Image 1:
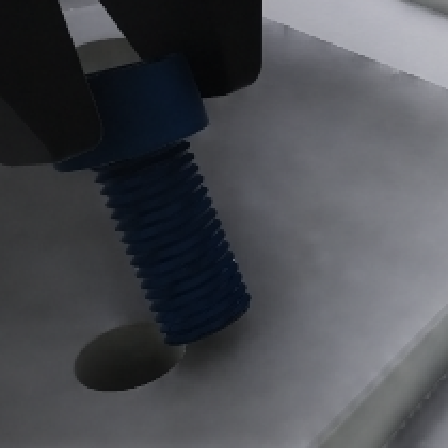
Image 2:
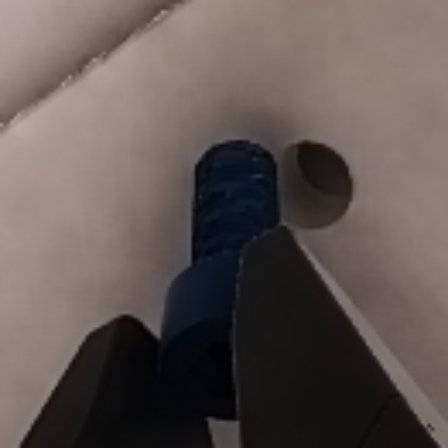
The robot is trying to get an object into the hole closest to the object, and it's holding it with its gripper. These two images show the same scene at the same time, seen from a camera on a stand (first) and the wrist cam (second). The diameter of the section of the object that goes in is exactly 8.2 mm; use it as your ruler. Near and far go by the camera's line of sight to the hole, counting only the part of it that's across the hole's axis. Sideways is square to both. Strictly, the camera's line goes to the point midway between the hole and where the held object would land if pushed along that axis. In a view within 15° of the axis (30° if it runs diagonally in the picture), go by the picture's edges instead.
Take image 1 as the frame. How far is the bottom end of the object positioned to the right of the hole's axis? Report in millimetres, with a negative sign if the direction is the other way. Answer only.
6.7
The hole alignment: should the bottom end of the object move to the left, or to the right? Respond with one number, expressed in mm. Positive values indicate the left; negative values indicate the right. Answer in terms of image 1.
6.7
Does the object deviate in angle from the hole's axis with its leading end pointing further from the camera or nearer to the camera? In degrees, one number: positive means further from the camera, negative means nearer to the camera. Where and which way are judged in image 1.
-23.0
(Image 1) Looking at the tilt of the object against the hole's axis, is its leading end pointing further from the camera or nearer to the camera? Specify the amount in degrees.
Nearer, 23.0°
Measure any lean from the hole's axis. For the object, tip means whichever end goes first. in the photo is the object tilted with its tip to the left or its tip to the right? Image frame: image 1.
right
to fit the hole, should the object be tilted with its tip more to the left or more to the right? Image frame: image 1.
left
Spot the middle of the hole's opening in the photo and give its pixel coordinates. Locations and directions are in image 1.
(132, 353)
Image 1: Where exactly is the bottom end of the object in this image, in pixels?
(210, 322)
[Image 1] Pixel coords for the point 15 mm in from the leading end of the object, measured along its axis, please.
(156, 193)
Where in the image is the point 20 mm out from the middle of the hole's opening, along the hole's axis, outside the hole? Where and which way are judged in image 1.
(124, 192)
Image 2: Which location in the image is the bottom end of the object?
(235, 171)
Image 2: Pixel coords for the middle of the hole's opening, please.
(308, 185)
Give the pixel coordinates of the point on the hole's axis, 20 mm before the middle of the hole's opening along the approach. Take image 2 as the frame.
(254, 238)
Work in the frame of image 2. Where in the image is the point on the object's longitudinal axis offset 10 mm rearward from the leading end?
(236, 235)
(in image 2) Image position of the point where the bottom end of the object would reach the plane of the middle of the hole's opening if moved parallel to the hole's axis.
(245, 164)
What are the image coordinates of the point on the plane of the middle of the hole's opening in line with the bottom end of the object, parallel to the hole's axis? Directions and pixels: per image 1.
(209, 346)
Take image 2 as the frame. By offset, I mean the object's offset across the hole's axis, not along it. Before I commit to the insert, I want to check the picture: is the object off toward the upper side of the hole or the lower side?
It's off toward the upper side in the picture.
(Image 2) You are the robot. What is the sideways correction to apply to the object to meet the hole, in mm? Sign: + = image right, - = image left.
+6.6 mm
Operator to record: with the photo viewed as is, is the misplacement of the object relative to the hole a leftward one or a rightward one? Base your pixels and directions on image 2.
Leftward
